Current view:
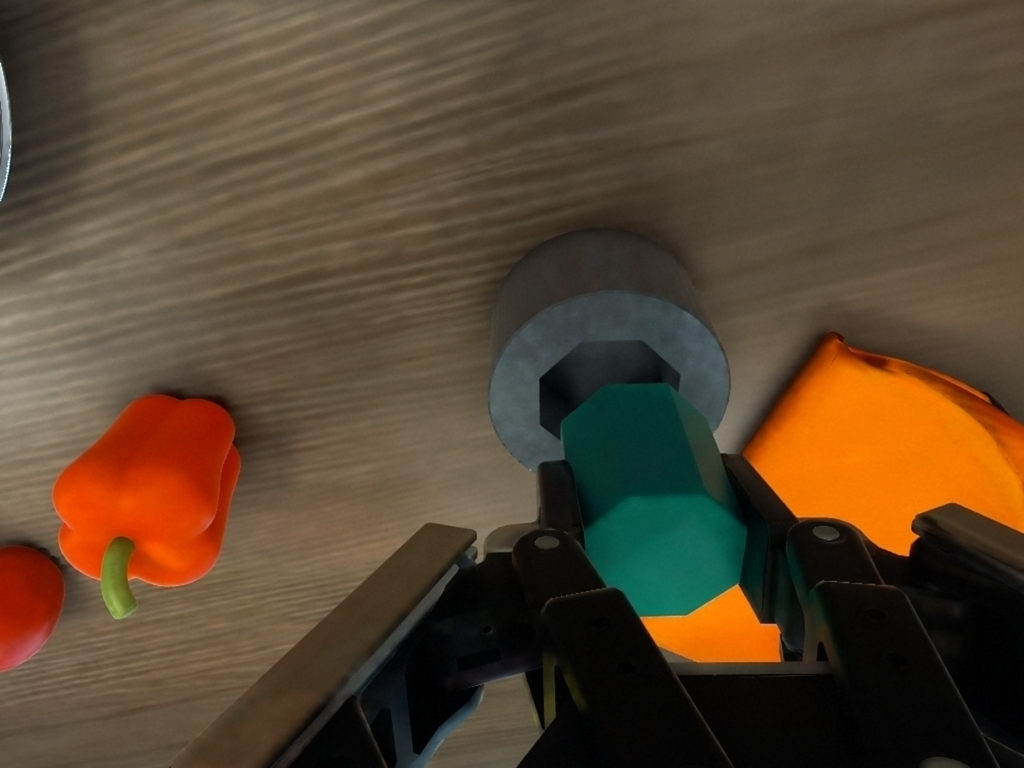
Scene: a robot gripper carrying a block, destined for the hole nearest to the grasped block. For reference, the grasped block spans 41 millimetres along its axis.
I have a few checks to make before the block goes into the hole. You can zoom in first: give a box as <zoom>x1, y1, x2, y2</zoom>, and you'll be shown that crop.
<zoom>500, 310, 820, 630</zoom>
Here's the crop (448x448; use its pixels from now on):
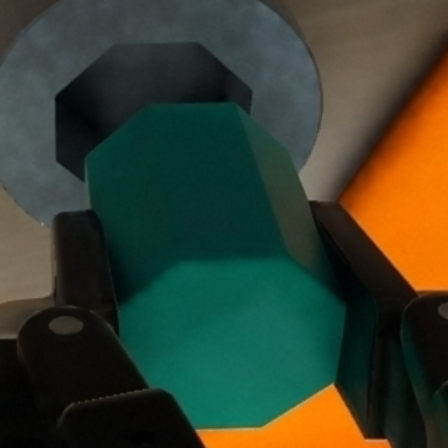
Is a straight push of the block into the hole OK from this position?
Not yet. Move the block 3.6 mm to the left and 4.6 mm toward the viewer. Then push it straight in.
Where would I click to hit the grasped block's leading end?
(183, 185)
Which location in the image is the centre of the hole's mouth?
(151, 126)
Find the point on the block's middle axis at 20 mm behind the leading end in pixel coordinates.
(201, 258)
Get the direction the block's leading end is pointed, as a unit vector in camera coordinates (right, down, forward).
[-0.01, -0.54, 0.84]
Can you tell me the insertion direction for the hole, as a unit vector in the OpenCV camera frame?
[0.00, -0.56, 0.83]
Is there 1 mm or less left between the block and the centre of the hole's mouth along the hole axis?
No
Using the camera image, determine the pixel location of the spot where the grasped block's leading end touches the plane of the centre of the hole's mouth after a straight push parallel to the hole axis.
(174, 141)
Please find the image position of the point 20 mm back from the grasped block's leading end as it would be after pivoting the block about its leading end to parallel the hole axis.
(200, 260)
